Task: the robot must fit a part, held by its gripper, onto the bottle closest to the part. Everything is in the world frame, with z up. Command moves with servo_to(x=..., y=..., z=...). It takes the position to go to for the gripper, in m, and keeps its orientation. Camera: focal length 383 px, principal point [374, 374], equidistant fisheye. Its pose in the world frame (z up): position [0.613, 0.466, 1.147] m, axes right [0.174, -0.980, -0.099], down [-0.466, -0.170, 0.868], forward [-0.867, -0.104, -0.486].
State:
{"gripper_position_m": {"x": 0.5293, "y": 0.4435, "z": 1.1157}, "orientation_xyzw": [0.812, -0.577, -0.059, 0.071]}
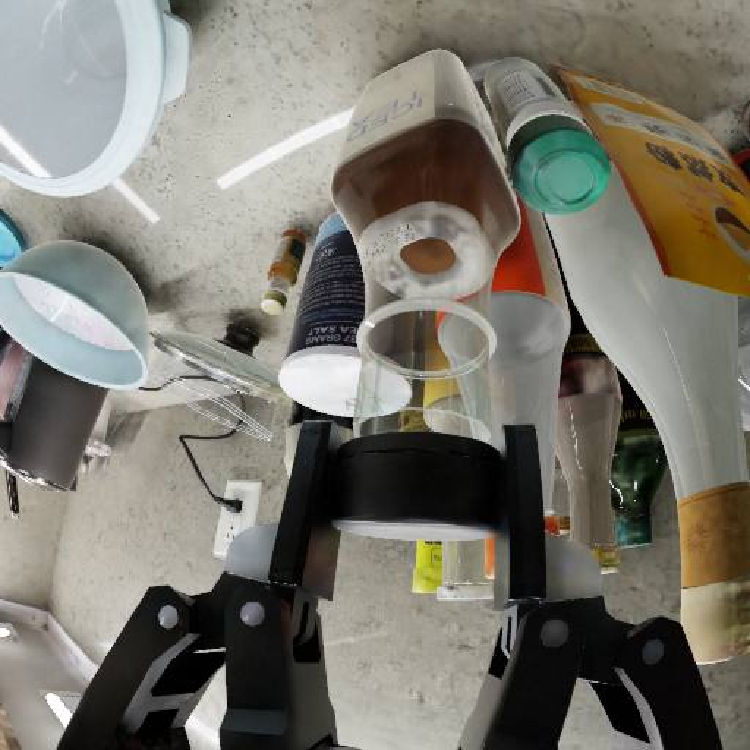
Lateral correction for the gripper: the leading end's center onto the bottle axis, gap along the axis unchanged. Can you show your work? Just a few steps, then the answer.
Now at {"x": 0.5293, "y": 0.4435, "z": 1.1157}
Move by {"x": 0.0001, "y": -0.0001, "z": 0.0000}
x: 0.5293 + 0.0001 = 0.5294
y: 0.4435 - 0.0001 = 0.4434
z: 1.1157 + 0.0000 = 1.1157
Answer: servo_to(x=0.5294, y=0.4434, z=1.1157)

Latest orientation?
[0.812, -0.577, -0.059, 0.071]
